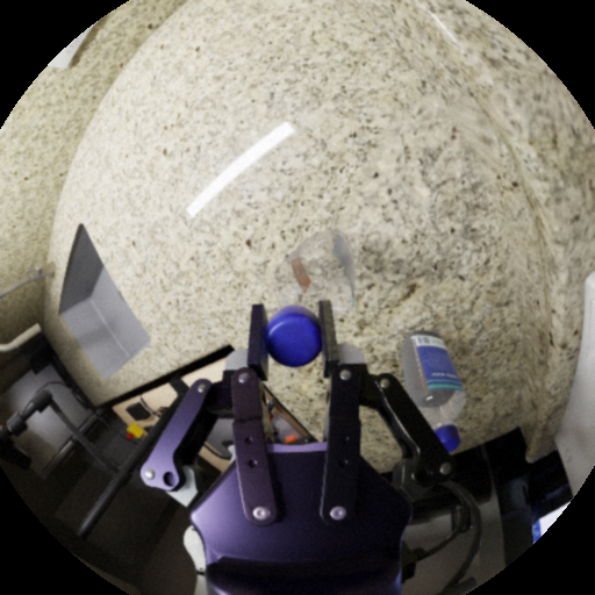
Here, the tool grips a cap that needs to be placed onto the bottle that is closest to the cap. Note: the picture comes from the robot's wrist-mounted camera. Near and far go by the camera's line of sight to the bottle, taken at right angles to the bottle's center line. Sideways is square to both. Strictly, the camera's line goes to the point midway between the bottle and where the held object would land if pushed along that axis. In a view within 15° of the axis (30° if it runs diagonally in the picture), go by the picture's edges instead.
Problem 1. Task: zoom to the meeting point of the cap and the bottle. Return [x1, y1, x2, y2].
[230, 240, 360, 370]
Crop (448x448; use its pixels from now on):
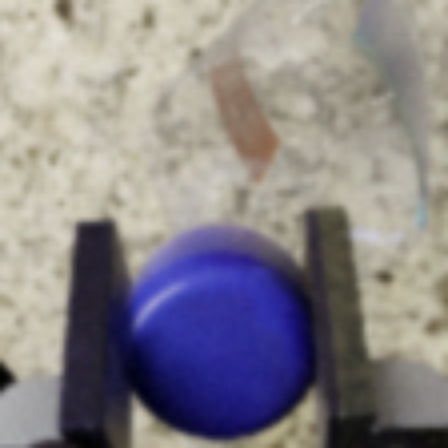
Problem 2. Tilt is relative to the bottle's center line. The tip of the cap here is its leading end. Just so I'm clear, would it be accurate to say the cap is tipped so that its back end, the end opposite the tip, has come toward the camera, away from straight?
Yes
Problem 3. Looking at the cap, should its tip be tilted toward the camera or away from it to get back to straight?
toward
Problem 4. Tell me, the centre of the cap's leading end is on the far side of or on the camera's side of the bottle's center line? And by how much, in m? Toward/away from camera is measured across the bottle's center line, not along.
Camera's side, 0.0004 m
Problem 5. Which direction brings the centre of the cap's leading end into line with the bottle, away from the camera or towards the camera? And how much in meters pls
Away, 0.0004 m
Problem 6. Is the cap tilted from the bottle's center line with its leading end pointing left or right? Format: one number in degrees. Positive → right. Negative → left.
-7.9
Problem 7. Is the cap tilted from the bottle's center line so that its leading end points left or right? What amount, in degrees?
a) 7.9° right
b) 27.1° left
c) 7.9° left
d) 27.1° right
c
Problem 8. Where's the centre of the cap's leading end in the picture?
(221, 312)
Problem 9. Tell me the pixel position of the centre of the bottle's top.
(253, 242)
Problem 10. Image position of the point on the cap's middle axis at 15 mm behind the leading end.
(220, 349)
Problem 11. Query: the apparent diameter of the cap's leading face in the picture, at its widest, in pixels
183 px
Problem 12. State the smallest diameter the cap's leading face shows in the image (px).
170 px
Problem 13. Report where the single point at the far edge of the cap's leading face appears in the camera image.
(190, 389)
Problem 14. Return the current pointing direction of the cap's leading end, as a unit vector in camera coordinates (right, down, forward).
[0.00, -0.23, 0.97]
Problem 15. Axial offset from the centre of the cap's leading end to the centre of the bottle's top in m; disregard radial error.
0.0259 m
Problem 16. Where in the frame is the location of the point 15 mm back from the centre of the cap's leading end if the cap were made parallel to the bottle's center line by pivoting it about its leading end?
(197, 365)
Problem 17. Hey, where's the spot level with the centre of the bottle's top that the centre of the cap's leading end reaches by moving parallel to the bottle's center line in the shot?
(253, 240)
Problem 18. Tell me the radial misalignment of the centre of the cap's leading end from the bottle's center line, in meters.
0.0004 m
